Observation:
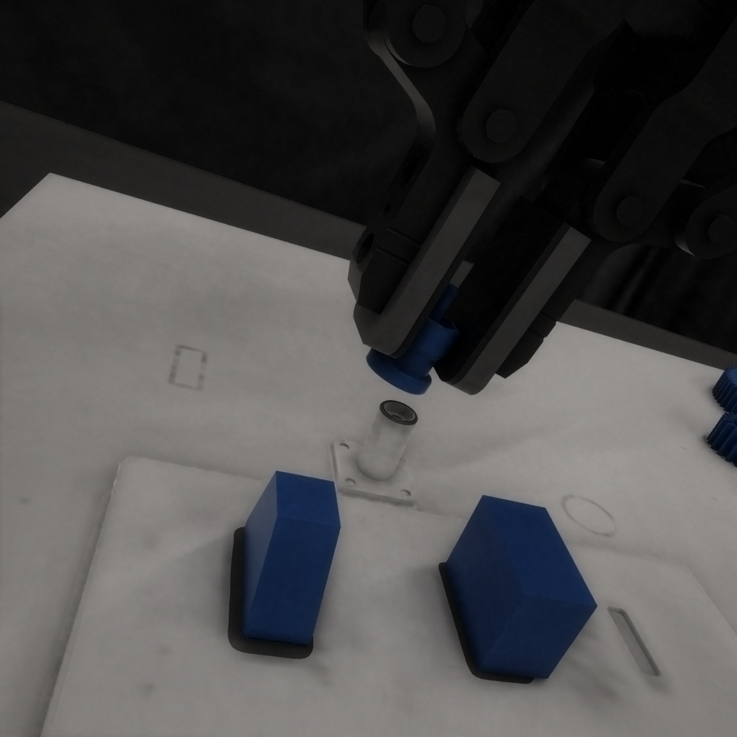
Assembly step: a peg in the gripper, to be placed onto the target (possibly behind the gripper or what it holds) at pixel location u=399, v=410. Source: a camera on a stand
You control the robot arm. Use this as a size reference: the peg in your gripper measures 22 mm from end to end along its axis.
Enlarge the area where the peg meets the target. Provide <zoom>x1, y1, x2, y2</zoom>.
<zoom>280, 240, 470, 430</zoom>
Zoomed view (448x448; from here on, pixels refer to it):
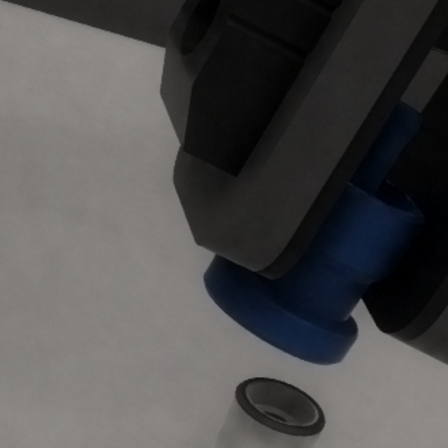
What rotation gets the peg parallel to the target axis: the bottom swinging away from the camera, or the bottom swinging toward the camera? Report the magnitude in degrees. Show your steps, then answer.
If it were straight, the peg would be seen about 65° from end-on
It's seen about 74° from end-on
Its rear end leans 74 - 65 = 9° away from the camera, so its bottom points toward the camera
So: 9° away
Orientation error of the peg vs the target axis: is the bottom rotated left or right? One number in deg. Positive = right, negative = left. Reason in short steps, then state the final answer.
Bottom at [270, 320]
20 mm back along its center line: [393, 127]
If it were straight, that would be at [356, 117]
The difference has a component of 37.8 px right
At about 12.03 px/mm, that's 37.8 / 12.03 = 3.1 mm
Its rear end leans asin(3.1 / 20) = 9° that way, so its bottom points left
So: -9
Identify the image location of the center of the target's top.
[282, 402]
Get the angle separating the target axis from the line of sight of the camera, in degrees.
63
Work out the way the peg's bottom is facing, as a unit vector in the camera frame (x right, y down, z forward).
[-0.51, 0.82, 0.28]
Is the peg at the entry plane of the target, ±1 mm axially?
no
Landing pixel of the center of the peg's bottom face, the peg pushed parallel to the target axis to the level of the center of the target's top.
[247, 376]
